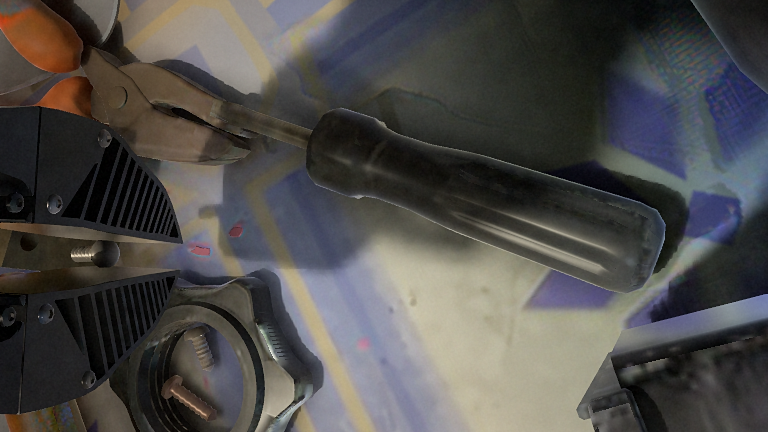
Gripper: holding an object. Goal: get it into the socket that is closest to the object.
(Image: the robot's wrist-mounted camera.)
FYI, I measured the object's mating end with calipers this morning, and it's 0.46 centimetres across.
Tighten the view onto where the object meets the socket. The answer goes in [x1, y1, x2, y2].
[0, 180, 190, 370]
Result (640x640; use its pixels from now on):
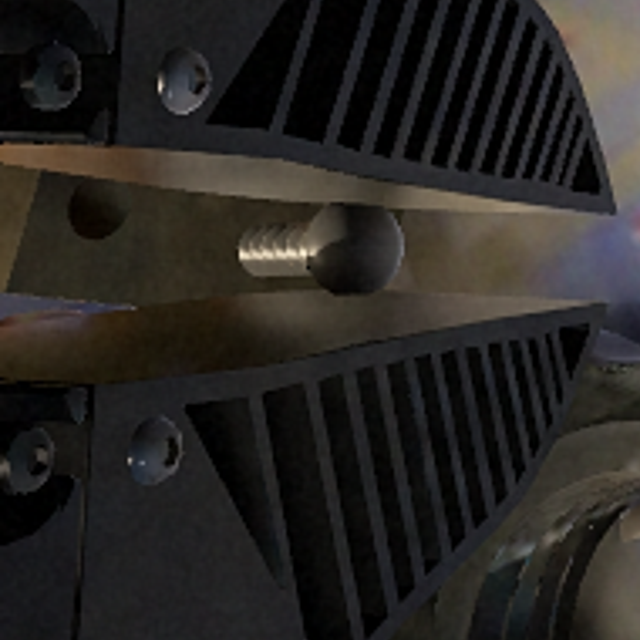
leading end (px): [248, 250]
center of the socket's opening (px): [100, 206]
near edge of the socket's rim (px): [70, 197]
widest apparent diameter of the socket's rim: 73 px
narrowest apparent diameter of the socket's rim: 58 px
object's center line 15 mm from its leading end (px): [362, 247]
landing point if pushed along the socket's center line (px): [92, 202]
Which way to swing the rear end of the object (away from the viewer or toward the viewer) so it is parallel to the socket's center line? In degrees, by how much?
away, 12 degrees
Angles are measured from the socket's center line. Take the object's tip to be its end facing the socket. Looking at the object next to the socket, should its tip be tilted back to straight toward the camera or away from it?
Its tip should be tilted back toward the camera.
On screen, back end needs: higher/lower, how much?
Lower, 11°
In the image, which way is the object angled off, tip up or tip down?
Tip down
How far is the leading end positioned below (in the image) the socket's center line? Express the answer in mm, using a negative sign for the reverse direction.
-0.1
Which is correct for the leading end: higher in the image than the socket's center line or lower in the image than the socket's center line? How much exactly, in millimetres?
higher, 0.1 mm
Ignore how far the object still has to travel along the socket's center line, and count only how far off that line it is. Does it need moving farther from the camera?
Yes.
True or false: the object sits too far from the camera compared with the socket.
False
